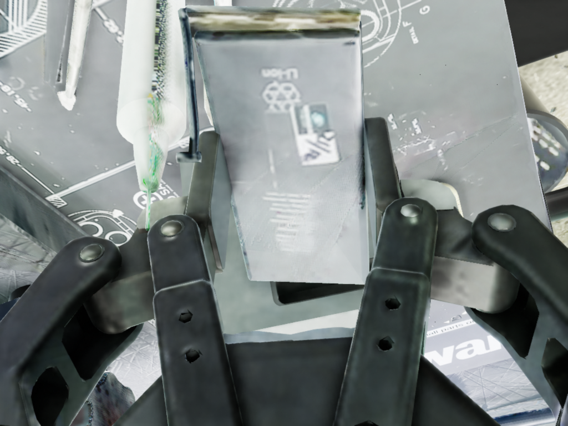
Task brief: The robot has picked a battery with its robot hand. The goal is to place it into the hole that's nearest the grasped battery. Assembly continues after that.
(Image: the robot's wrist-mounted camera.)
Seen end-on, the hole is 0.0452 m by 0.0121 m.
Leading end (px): [308, 276]
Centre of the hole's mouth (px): [334, 279]
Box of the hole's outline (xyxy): [274, 255, 397, 305]
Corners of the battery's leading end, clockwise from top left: [251, 266], [369, 268], [368, 287], [248, 283]
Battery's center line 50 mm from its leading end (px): [295, 165]
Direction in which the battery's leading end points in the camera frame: [0.10, 0.72, 0.69]
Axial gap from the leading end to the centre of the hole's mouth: 21.2 mm
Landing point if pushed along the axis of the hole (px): [312, 306]
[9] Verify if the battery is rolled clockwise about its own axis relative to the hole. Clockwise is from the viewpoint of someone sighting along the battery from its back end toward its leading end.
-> Yes
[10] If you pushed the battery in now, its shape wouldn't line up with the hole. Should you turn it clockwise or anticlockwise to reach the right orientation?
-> Turn it anticlockwise.
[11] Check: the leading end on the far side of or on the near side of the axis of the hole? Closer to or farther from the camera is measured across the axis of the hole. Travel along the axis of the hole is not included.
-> Near side
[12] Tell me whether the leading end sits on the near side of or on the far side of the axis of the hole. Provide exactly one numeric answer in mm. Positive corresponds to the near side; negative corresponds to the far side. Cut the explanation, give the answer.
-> 10.7
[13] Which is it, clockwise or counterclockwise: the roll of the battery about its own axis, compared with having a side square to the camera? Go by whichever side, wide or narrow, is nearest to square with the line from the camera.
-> Clockwise
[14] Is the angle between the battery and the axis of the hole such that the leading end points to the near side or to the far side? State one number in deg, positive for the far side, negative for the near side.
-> -8
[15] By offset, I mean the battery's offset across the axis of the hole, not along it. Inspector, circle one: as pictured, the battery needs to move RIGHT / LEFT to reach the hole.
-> Right
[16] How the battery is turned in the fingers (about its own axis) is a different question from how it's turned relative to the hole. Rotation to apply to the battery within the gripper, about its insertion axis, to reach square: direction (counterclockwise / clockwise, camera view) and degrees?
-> counterclockwise, 6°
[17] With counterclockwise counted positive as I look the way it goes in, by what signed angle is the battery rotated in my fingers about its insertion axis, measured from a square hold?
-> -6°
